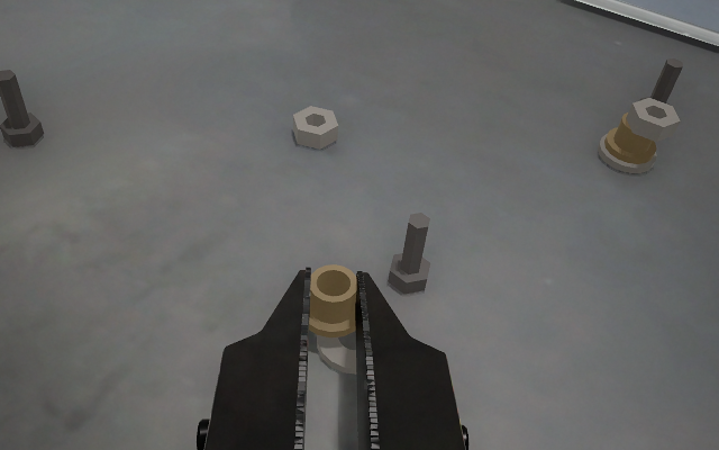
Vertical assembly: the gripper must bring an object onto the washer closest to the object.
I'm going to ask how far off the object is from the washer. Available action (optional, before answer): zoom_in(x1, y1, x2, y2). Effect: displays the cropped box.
zoom_in(220, 250, 420, 450)
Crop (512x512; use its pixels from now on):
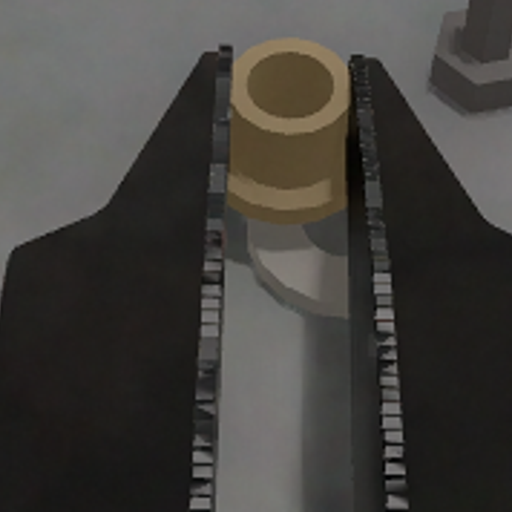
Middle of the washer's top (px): (344, 221)
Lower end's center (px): (286, 156)
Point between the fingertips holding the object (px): (289, 63)
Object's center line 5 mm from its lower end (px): (288, 117)
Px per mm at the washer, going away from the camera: 10.0
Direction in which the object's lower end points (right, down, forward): [-0.06, 0.71, 0.70]
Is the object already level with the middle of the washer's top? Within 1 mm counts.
No
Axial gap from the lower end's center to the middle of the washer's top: 3.5 mm
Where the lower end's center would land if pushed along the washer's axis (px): (284, 181)
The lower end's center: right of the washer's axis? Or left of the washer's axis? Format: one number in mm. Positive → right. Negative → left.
-5.3
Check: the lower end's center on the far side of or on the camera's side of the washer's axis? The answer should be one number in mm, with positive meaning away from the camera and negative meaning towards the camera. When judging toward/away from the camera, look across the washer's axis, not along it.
3.5
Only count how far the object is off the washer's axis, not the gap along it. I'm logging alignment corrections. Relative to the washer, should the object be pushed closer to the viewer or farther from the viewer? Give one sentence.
It should be pushed closer to the viewer.
